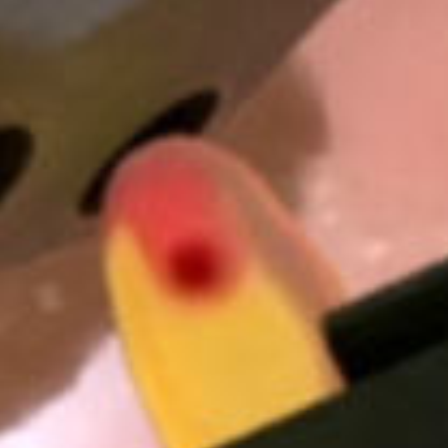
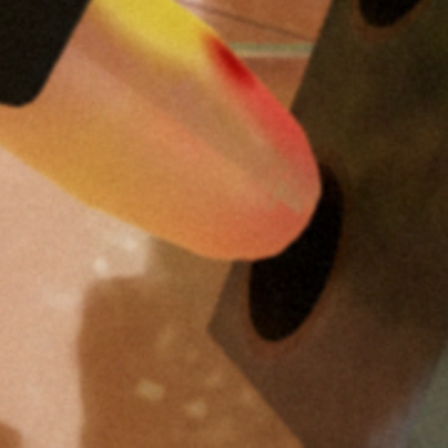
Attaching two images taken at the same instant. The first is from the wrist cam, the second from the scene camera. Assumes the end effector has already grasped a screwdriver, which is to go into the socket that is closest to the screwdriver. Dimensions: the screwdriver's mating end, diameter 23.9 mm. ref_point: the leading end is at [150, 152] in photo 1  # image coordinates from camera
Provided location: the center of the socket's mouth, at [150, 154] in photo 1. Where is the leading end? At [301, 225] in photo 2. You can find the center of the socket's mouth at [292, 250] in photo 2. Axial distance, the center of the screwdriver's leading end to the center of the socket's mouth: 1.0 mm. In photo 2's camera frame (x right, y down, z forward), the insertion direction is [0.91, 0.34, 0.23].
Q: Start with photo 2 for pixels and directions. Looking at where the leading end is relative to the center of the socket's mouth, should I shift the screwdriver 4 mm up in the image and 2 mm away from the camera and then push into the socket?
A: Not yet. That move goes the wrong way. Swing the screwdriver's rear end 16° down in the image and 8° toward the camera, pivoting on its leading end. Move the screwdriver 4 mm down in the image and 2 mm away from the camera. Then guide it straight in.
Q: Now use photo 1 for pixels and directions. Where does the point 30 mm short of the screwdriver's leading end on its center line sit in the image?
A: [249, 360]
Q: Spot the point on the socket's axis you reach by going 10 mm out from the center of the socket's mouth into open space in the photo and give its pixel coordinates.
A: [199, 209]
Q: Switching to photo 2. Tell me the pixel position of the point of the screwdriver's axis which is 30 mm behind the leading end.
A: [114, 92]
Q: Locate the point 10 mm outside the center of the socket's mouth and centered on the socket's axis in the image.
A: [225, 227]
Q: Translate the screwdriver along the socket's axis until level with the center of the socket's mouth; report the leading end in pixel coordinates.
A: [308, 227]
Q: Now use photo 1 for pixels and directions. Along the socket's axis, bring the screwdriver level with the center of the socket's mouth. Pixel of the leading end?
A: [145, 147]
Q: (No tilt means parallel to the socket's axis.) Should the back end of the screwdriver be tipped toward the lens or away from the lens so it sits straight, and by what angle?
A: Away from the lens, 9°
